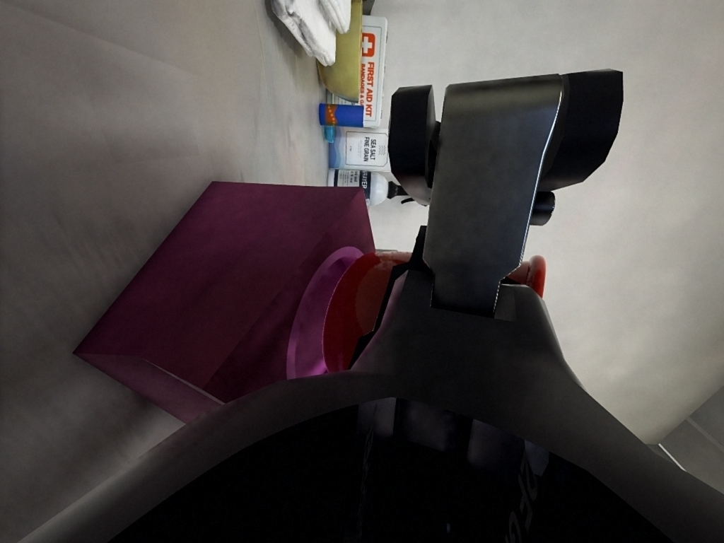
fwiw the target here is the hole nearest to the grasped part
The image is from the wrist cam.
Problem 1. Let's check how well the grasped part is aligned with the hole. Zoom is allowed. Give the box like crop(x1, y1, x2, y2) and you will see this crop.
crop(190, 190, 510, 510)
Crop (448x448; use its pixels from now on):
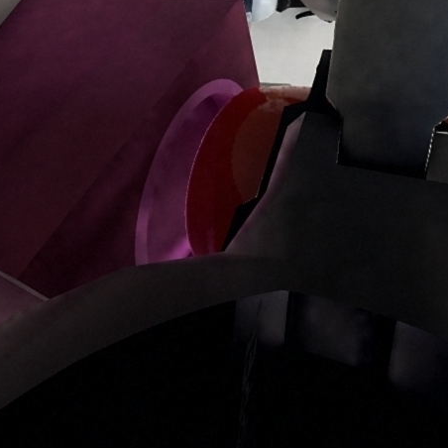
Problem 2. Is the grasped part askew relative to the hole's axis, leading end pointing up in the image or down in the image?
up
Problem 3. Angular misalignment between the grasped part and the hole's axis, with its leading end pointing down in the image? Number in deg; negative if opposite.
-2.1
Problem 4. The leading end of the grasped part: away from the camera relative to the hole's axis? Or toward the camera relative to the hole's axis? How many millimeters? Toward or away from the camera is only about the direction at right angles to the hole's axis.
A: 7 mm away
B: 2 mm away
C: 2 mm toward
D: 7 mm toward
A
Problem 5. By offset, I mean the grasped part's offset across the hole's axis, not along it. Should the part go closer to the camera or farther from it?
Closer
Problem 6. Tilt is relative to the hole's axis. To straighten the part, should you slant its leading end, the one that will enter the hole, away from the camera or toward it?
toward
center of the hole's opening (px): [212, 190]
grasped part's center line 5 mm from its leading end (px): [252, 179]
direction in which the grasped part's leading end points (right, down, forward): [-0.84, -0.14, 0.52]
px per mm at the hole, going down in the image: 2.4
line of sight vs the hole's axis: 64.3 degrees
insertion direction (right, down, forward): [-0.90, -0.14, 0.40]
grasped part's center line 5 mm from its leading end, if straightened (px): [253, 179]
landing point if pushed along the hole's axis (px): [224, 172]
